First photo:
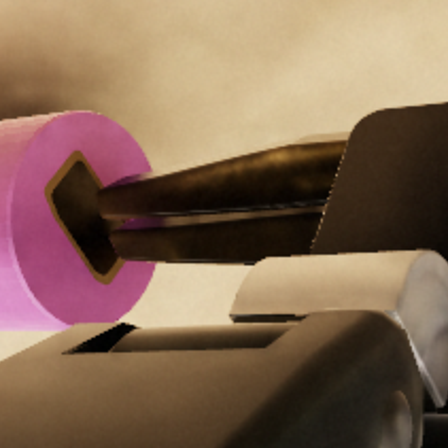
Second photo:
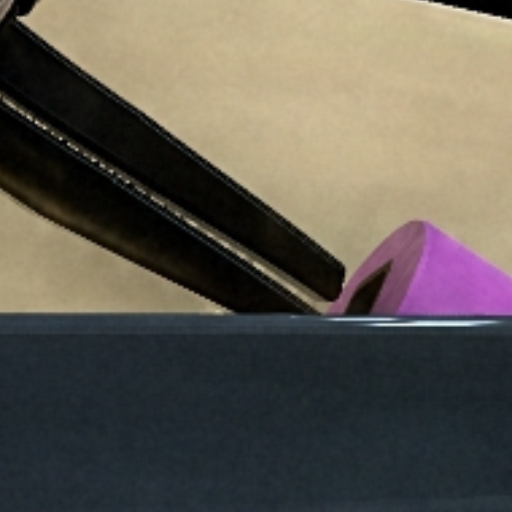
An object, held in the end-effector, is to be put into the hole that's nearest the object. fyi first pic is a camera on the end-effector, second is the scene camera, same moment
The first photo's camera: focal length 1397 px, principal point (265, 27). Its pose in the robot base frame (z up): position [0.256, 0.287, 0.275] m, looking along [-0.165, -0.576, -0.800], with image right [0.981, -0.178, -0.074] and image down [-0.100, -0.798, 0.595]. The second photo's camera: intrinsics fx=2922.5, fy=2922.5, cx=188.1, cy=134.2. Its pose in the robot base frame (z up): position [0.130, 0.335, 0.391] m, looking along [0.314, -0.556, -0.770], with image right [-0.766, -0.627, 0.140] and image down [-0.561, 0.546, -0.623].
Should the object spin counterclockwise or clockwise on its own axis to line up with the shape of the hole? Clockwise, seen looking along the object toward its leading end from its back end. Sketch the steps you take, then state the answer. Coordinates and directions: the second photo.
Across its leading end, its midline runs from (305, 354) to (351, 280)
Matched to the hole, that would run from (311, 351) to (344, 283)
So it's rolled about 22° clockwise
Answer: counterclockwise
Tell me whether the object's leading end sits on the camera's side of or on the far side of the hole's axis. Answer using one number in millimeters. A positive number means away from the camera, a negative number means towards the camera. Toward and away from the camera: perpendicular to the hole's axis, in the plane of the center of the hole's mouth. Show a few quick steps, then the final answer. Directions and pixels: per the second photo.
The second photo: leading end at (328, 317), hole at (347, 332)
The first photo: leading end at (115, 216), hole at (91, 219)
Let g be the gap along the axis, d the offset away from the second photo's camera, and s the offset downward in the second photo
s ≈ -0.3 mm
In the second photo it looks 2.6 mm out along the axis: 0.97 g + 0.23 d = 2.6
In the first photo it looks 3.1 mm out along the axis: 0.72 g + 0.69 d - 0.11 s = 3.1
Solving: g = 2.2 mm, d = 2.2 mm
Answer: 2.2
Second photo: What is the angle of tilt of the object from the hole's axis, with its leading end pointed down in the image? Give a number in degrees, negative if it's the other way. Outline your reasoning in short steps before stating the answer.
Leading end at (328, 317)
30 mm back along its center line: (93, 159)
If it were straight, that would be at (90, 162)
The difference has a component of 4.3 px up in the image
At about 9.67 px/mm, that's 4.3 / 9.67 = 0.4 mm
Its back end leans asin(0.4 / 30) = 1° that way, so its leading end points down in the image
Answer: 1
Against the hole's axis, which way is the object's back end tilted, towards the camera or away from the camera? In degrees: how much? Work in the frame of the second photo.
towards, 1 degree
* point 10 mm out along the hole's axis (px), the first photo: (148, 214)
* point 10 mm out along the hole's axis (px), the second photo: (268, 281)
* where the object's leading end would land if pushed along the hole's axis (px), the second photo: (344, 327)
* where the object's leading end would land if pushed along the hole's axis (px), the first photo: (103, 217)
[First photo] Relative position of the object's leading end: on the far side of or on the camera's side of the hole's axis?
far side
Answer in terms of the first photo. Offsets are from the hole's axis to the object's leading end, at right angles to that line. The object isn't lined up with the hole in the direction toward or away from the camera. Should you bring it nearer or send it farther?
Nearer
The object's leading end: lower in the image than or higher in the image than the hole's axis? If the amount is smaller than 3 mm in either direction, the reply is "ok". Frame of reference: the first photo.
ok
